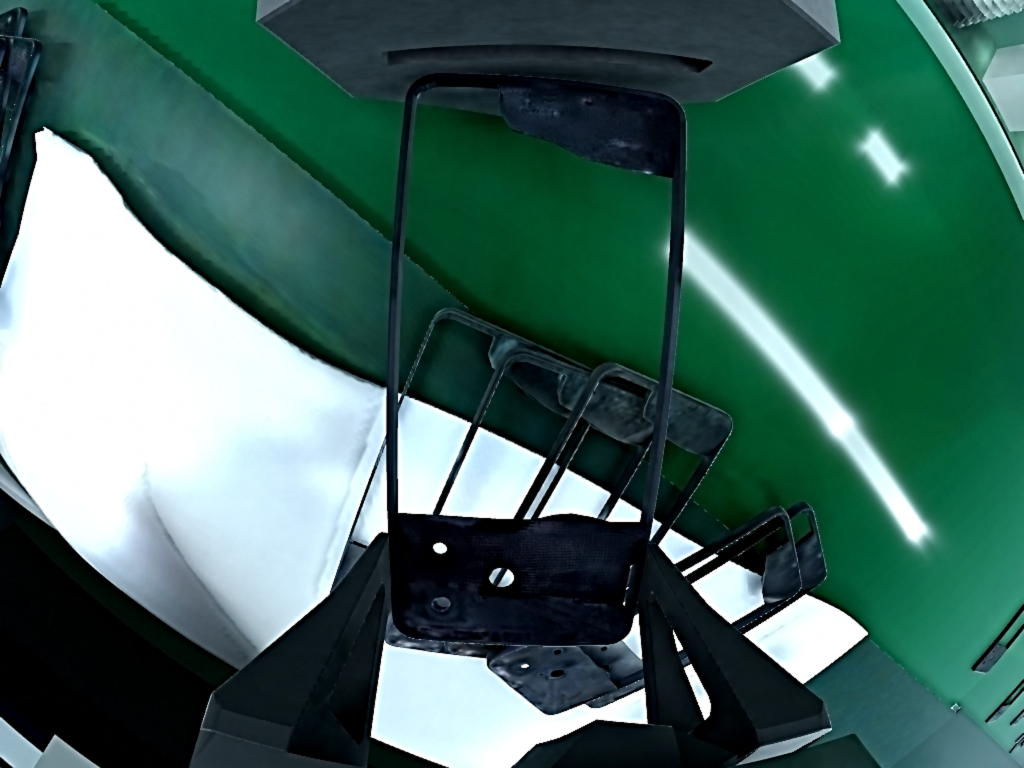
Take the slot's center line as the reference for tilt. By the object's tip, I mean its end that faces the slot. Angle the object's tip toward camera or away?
toward
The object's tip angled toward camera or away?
away
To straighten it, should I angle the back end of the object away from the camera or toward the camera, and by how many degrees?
Away from the camera, 9 degrees
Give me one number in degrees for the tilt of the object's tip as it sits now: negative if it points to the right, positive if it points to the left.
-4°
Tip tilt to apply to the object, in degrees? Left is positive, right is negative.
+4°
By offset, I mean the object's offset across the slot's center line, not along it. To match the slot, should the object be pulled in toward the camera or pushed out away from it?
Pulled in
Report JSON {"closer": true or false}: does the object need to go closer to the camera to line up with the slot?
{"closer": true}
